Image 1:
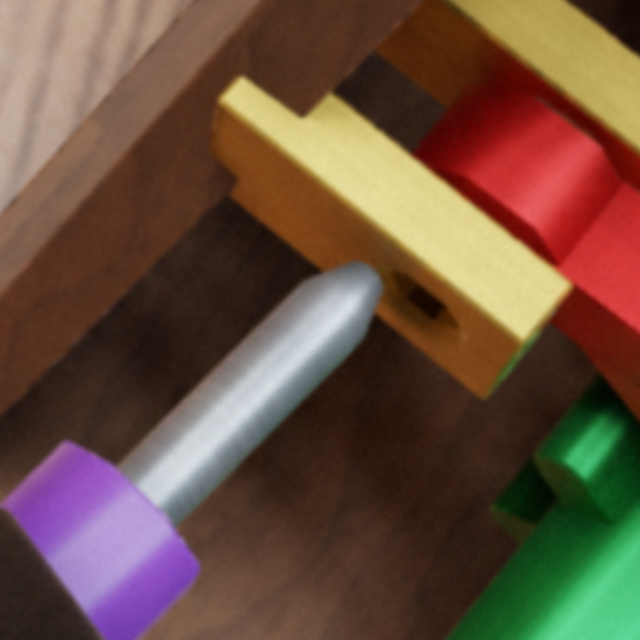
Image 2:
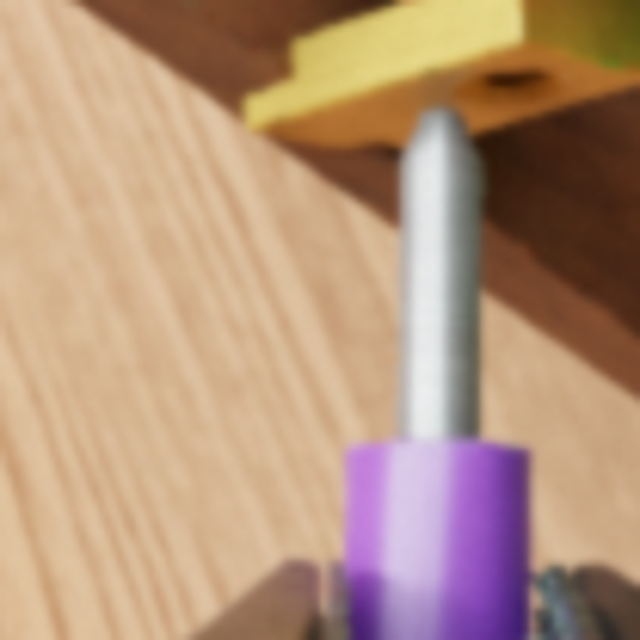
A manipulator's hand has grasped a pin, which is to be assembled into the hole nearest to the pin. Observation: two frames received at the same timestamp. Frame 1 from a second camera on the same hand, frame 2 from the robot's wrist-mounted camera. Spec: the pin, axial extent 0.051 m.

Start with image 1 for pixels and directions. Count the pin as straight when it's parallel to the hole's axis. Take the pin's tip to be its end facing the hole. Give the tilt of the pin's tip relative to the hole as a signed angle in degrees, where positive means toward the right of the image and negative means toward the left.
+4°
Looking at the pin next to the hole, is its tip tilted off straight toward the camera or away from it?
Its tip is tilted off away from the camera.
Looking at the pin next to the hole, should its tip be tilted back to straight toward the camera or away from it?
Its tip should be tilted back toward the camera.
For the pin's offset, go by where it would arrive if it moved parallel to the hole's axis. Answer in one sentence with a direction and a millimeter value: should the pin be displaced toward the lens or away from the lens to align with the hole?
It should be displaced 3.0 mm away from the lens.
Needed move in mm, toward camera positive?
-3.0 mm
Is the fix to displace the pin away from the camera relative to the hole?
Yes
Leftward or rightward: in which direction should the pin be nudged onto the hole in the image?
Rightward
